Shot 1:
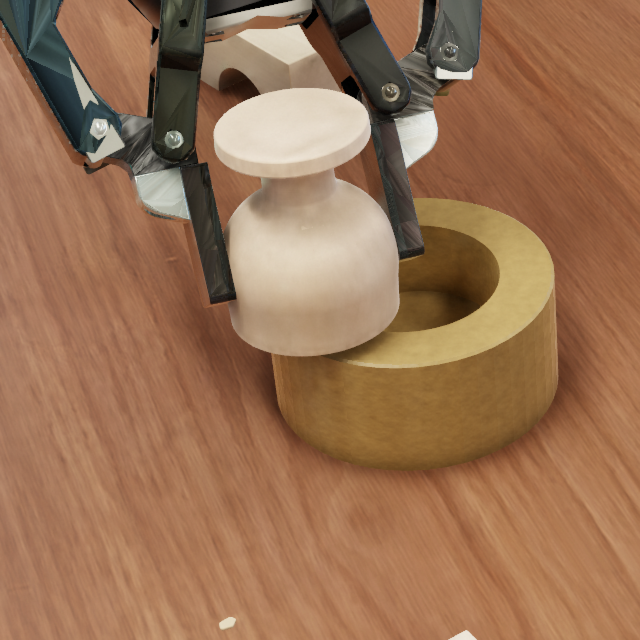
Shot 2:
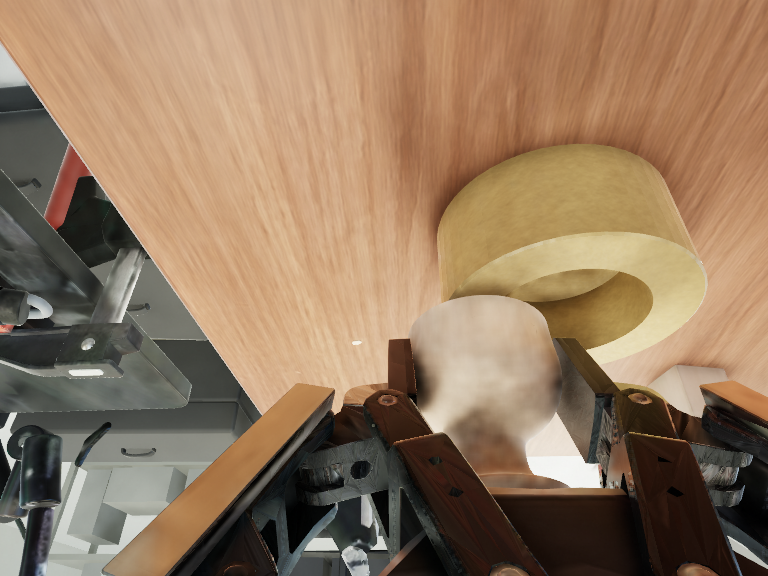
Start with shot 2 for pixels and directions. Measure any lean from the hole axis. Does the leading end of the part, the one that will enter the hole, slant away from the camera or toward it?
away
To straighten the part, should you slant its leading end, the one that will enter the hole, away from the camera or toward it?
toward
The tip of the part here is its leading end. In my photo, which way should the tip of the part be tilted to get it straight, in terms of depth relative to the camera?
Toward the camera
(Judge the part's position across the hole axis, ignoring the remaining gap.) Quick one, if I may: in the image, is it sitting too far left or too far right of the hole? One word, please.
left
